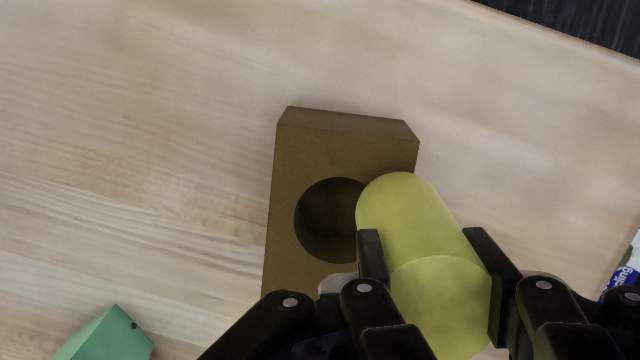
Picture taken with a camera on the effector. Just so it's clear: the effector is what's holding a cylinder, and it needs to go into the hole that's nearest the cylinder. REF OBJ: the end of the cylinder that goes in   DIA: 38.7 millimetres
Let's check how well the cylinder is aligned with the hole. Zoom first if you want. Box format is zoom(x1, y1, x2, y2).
zoom(290, 50, 600, 360)
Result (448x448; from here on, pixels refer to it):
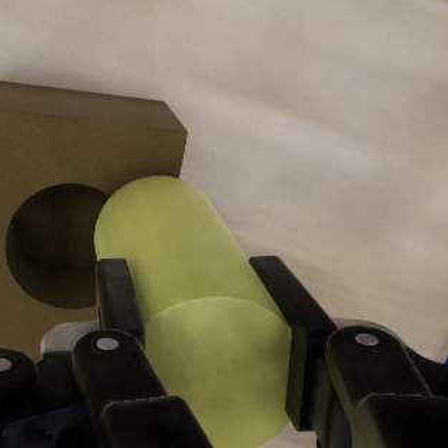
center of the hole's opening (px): (71, 248)
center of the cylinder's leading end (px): (156, 236)
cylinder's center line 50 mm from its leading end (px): (185, 317)
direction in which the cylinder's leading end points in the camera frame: [0.02, -0.31, 0.95]
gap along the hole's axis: 3.3 mm
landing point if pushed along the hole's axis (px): (154, 232)
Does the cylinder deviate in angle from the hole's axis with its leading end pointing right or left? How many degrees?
left, 0.4°
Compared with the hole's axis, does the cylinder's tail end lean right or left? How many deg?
right, 0.4°
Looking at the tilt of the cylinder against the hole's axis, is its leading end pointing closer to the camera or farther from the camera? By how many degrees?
closer, 1.0°
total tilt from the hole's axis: 1.1°
